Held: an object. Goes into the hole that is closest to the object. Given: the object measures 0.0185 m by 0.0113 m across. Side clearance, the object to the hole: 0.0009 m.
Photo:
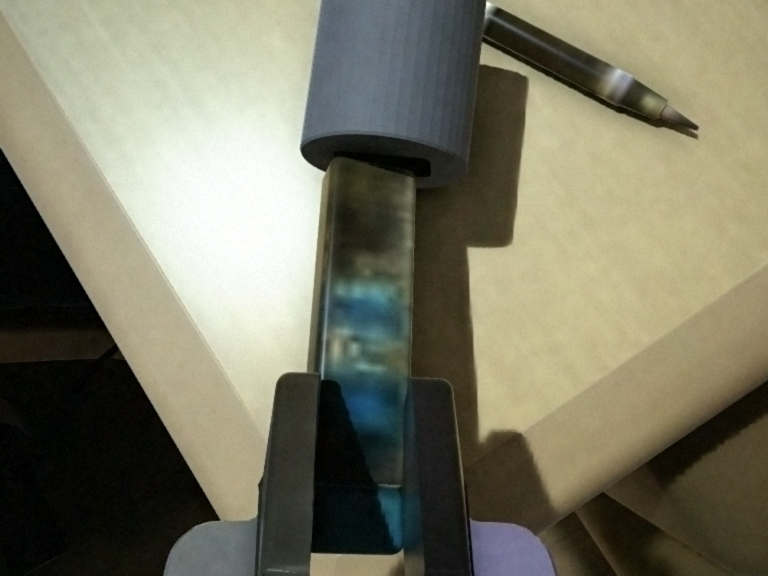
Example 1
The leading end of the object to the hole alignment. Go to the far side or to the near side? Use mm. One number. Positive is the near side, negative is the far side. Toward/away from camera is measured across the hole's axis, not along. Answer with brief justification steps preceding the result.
Leading end at (369, 172), hole at (383, 164)
Gap along the axis ≈ 2.1 mm
Pushed straight in, it lands at (370, 163)
Its miss has a component of 0.5 px to the far side
Scale that way ≈ 1.41 px/mm
Offset = 0.5 / 1.41 = 0.4 mm
Answer: 0.4

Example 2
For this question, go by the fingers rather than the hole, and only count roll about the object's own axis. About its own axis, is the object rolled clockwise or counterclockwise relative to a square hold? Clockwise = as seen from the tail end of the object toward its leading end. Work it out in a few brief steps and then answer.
Across its leading end, its midline runs from (327, 164) to (409, 180)
Square in the fingers, that would run from (326, 168) to (411, 176)
So it's rolled about 12° clockwise
Answer: clockwise

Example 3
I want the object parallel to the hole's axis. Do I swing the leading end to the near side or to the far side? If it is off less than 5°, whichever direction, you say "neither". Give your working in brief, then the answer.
If it were straight, the object would be seen about 74° from end-on
It's seen about 60° from end-on
Its tail end leans 74 - 60 = 14° to the near side, so its leading end points to the far side
Answer: near side

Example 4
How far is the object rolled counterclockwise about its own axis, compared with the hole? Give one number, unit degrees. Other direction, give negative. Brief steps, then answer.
Across its leading end, its midline runs from (327, 164) to (409, 180)
Matched to the hole, that would run from (326, 172) to (411, 172)
So it's rolled about 23° clockwise
Answer: -23

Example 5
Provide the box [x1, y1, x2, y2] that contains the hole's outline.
[331, 150, 431, 177]

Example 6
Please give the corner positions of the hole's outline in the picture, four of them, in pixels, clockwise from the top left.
(331, 150), (429, 158), (431, 177), (341, 169)

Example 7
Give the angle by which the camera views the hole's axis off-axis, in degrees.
73°

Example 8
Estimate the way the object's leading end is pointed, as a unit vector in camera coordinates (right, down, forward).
[0.04, -0.94, 0.33]

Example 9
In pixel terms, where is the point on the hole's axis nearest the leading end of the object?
(382, 174)
